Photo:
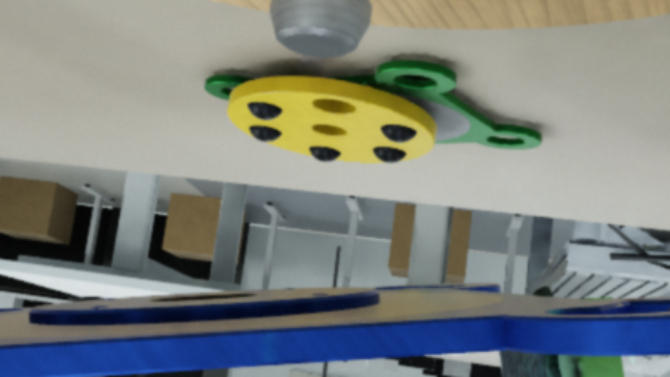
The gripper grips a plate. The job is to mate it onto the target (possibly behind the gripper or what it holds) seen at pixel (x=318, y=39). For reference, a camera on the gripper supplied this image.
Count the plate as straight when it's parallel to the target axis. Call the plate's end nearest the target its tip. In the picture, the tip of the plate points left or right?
left

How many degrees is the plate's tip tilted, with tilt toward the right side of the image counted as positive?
-12°

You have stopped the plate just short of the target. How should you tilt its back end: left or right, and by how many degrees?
Left, 12°

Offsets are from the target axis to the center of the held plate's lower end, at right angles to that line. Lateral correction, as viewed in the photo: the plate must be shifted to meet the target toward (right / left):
Right

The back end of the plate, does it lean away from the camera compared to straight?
Yes

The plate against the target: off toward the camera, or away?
away
